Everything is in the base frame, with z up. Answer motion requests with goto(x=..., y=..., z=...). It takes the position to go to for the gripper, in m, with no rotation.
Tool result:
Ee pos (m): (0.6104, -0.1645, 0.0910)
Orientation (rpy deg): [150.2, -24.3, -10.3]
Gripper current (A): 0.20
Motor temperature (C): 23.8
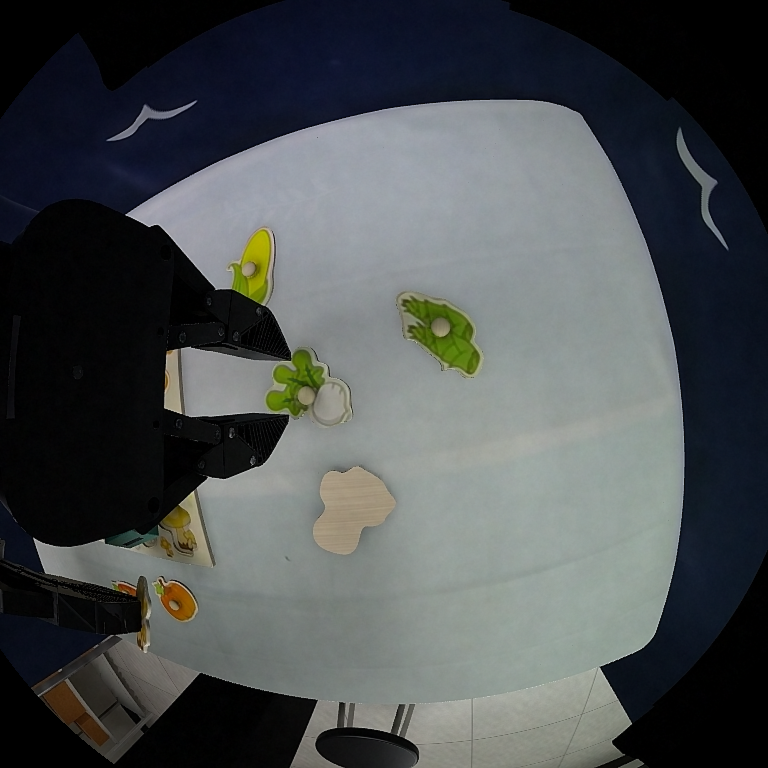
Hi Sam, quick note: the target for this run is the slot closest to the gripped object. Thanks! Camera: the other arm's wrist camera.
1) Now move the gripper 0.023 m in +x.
goto(x=0.6334, y=-0.1645, z=0.0910)
